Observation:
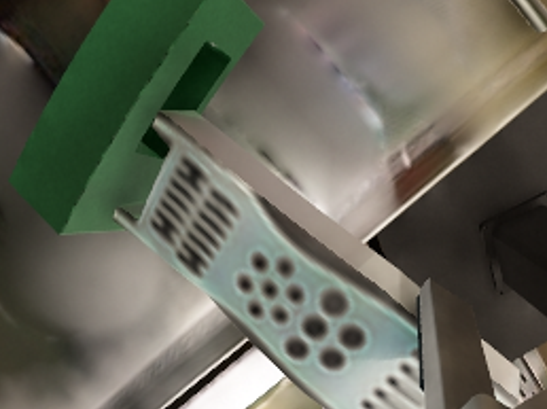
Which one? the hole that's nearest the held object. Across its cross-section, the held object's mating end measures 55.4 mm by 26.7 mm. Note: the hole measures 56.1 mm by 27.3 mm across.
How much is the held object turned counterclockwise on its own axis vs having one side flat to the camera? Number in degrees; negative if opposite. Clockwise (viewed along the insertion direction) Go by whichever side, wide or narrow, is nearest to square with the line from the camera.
30.3
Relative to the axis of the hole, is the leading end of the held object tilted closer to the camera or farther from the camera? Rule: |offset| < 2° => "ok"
ok
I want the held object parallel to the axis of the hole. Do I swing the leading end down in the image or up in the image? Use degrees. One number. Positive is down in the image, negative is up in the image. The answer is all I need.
1.2
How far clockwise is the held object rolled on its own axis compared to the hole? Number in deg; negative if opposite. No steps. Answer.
-14.5
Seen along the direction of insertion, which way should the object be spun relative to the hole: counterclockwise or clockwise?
It should be spun clockwise.
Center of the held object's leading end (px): [150, 164]
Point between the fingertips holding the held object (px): [392, 363]
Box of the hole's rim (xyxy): [132, 38, 232, 159]
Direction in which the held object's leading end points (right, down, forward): [-0.77, -0.62, 0.13]
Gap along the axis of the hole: 5 mm
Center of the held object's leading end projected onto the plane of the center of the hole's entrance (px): [142, 157]
